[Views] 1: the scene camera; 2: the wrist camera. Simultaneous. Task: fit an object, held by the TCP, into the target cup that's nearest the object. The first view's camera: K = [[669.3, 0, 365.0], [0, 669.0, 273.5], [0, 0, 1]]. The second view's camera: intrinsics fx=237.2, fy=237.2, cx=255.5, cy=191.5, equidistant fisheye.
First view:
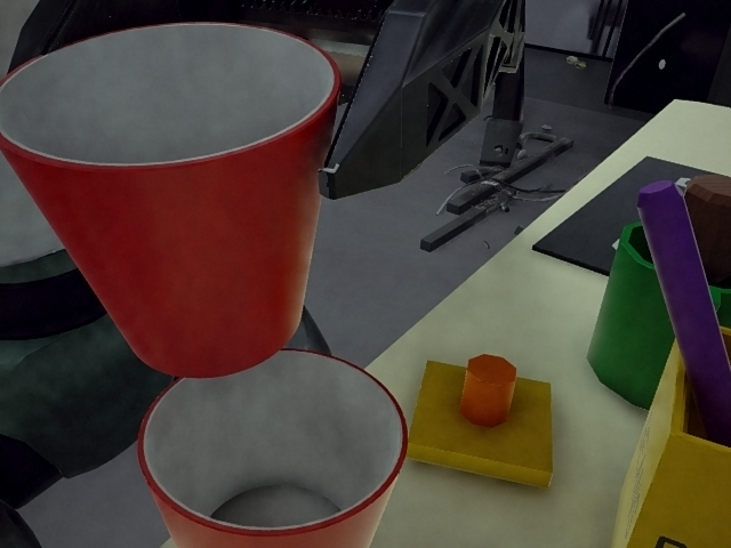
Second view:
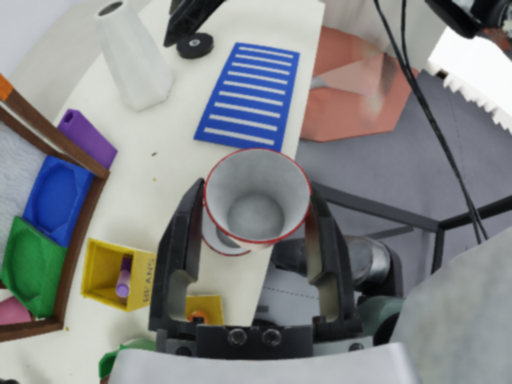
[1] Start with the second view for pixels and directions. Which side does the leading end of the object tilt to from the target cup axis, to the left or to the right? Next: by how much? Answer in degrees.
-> 0°
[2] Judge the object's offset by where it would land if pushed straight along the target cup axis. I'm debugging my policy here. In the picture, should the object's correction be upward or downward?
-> Upward
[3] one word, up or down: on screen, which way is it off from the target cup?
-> down
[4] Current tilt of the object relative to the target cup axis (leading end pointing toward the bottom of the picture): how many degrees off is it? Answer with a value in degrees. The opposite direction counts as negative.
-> 11
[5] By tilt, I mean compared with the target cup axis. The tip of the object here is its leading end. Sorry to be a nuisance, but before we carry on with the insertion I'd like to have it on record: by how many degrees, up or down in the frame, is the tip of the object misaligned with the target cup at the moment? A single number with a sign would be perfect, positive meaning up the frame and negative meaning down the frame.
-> -11°
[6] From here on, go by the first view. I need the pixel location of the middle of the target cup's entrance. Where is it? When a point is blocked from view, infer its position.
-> (276, 425)
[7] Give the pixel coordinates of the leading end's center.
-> (215, 314)
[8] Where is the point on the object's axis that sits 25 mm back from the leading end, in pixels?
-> (195, 213)
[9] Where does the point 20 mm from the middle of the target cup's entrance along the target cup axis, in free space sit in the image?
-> (276, 345)
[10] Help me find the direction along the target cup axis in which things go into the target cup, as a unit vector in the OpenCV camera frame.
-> [-0.07, 0.87, 0.49]
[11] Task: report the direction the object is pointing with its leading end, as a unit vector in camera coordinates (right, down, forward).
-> [0.00, 0.77, 0.64]
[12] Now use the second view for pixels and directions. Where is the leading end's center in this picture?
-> (255, 225)
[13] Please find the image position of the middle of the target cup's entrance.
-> (232, 221)
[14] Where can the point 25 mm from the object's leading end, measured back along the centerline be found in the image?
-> (256, 211)
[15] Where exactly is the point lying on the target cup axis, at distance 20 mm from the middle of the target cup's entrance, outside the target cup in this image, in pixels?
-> (230, 215)
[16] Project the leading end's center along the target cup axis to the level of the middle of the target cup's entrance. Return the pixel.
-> (254, 229)
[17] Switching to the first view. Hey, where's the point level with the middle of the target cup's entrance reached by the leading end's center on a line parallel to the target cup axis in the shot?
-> (219, 385)
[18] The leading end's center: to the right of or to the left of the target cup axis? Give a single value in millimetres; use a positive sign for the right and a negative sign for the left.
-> -11.5
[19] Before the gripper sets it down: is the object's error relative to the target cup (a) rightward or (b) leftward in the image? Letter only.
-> b
